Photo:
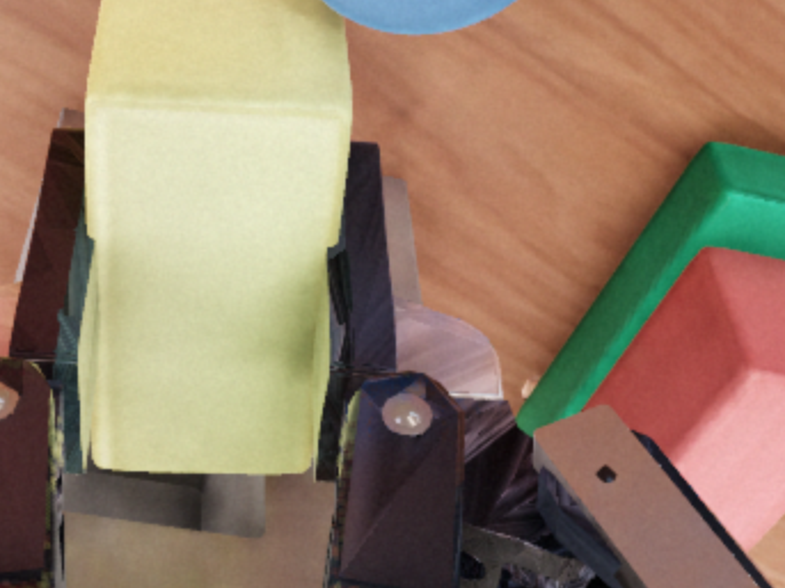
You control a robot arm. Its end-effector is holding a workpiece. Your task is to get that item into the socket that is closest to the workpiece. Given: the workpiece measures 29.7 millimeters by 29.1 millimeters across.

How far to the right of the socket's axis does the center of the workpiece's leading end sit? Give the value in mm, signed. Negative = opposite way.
+3
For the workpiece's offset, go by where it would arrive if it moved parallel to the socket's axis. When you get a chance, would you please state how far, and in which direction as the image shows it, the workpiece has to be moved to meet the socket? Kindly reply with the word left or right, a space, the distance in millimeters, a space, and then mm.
left 3 mm
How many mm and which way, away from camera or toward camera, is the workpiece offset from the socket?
1 mm away from the camera.
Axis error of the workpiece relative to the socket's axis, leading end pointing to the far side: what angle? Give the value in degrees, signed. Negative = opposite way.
-1
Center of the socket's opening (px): (165, 429)
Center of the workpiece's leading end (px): (205, 391)
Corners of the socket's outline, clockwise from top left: (73, 327), (263, 360), (265, 540), (50, 509)
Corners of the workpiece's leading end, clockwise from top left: (110, 312), (305, 318), (312, 480), (90, 475)
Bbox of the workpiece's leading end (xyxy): [90, 312, 312, 480]
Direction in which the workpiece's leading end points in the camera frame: [-0.07, 0.83, 0.55]
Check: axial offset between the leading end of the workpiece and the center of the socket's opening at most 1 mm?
No
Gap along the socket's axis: 10 mm
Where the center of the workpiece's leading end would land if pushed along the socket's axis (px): (187, 430)
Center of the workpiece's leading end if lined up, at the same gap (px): (182, 389)
